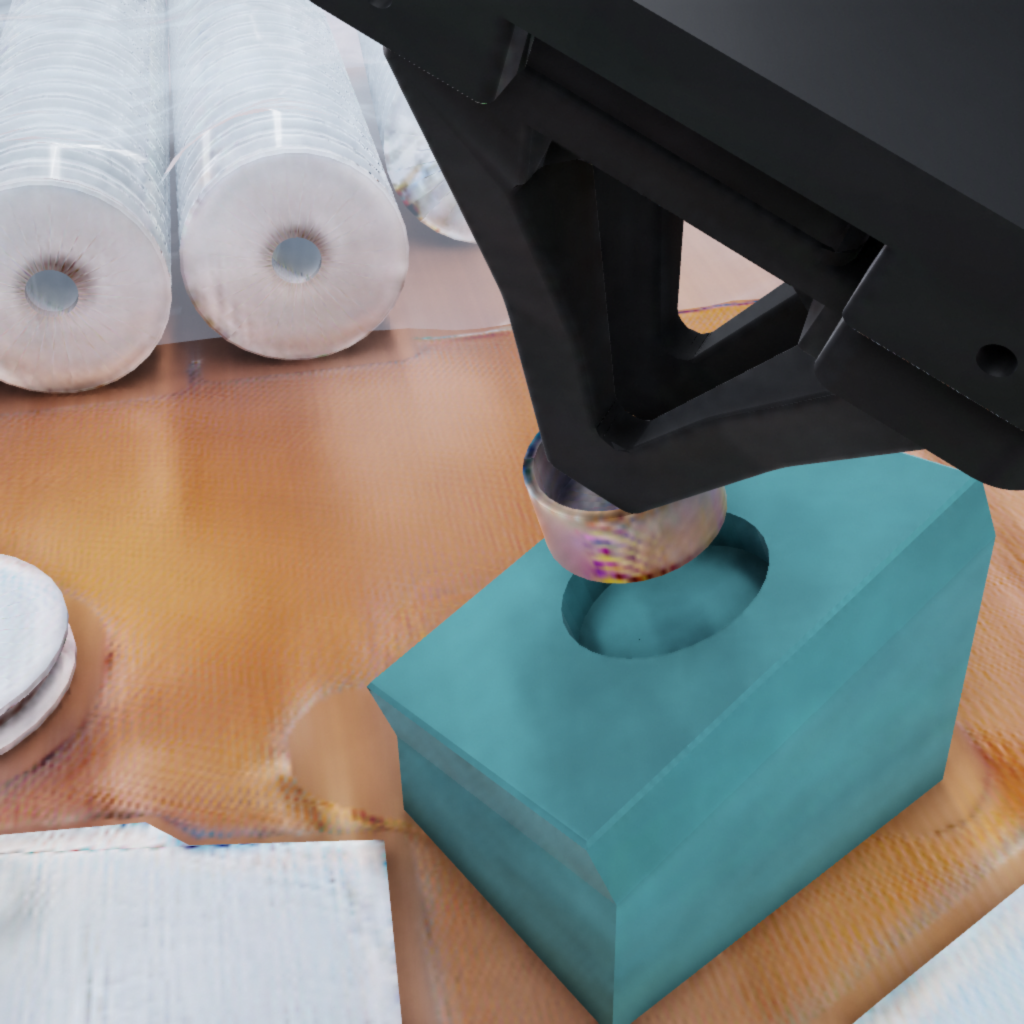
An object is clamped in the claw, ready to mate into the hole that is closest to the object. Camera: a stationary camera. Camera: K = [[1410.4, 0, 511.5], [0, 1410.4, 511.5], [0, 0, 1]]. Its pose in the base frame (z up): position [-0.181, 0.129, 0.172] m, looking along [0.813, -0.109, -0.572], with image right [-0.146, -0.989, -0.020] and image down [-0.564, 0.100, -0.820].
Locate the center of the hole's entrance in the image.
[662, 580]
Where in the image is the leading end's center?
[634, 514]
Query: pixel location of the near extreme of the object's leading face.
[659, 576]
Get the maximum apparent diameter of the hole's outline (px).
217
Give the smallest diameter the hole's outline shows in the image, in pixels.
133
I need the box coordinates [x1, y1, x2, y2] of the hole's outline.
[561, 509, 768, 657]
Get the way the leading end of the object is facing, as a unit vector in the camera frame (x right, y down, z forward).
[0.27, 0.71, 0.66]
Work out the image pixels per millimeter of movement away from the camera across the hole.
4.2
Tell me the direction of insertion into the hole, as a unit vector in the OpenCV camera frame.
[0.37, 0.76, 0.54]
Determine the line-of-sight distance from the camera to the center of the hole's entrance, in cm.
21.0 cm
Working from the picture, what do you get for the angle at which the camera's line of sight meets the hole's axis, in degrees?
52.2
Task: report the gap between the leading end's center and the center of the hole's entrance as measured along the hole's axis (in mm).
12
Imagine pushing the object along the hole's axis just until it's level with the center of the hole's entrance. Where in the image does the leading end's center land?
[660, 574]
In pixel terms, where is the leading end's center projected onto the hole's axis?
[637, 520]
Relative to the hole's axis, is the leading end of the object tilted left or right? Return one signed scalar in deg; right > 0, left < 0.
-4.8
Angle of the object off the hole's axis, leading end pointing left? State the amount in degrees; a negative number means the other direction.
4.8
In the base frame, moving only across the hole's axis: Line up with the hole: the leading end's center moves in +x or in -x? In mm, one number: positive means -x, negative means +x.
2
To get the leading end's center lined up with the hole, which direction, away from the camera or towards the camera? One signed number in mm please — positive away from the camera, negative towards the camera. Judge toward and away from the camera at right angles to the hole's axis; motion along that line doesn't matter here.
-2
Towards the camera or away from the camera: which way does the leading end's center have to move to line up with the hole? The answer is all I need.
towards
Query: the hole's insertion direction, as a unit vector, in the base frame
[-0.04, -0.35, -0.94]
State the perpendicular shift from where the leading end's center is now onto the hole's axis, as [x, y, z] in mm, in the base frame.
[-1.6, 0.0, 0.1]
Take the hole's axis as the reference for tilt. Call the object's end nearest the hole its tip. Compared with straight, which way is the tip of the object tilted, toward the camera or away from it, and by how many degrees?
Away from the camera, 7.9°
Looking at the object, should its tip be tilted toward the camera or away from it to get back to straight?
toward
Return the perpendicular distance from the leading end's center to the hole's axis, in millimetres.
2
